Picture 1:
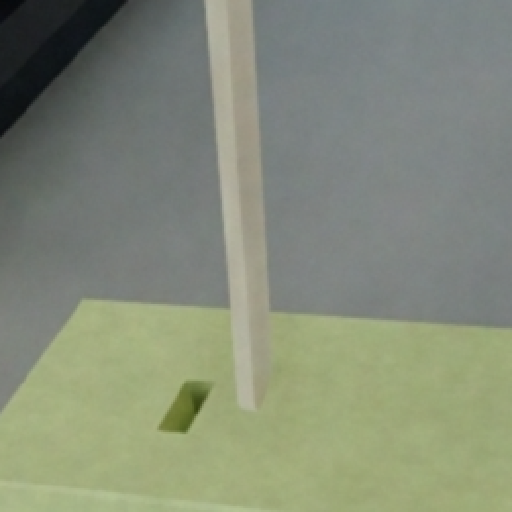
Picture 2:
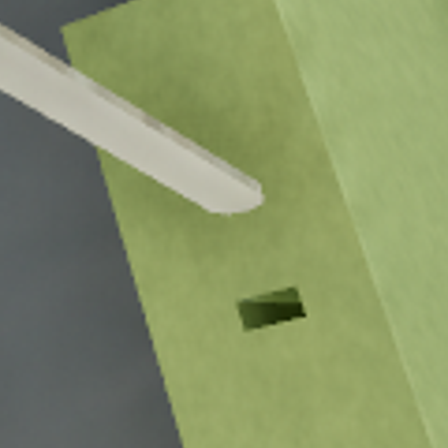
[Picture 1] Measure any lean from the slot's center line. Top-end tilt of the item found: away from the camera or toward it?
The top end is tilted 12.9° toward the camera.
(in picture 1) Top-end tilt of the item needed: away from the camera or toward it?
The top end needs tilting 12.9° away from the camera.
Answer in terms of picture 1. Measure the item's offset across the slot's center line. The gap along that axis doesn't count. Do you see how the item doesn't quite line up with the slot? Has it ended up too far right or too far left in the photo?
It's ended up too far right.
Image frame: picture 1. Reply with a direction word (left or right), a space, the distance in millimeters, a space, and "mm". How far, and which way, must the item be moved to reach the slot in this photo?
left 6.1 mm
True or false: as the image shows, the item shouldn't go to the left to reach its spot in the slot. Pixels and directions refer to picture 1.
False
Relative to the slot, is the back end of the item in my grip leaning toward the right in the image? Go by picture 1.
Yes
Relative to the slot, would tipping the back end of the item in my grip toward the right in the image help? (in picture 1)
No
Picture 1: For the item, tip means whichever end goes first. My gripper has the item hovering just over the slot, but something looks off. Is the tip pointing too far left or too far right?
Too far left.
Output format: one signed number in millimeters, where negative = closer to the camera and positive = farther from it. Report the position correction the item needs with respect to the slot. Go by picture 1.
8.1
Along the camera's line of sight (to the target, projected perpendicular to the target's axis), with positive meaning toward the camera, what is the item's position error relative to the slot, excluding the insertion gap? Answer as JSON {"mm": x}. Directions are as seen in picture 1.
{"mm": 8.1}
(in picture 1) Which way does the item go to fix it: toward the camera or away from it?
Away from the camera, 8.1 mm.
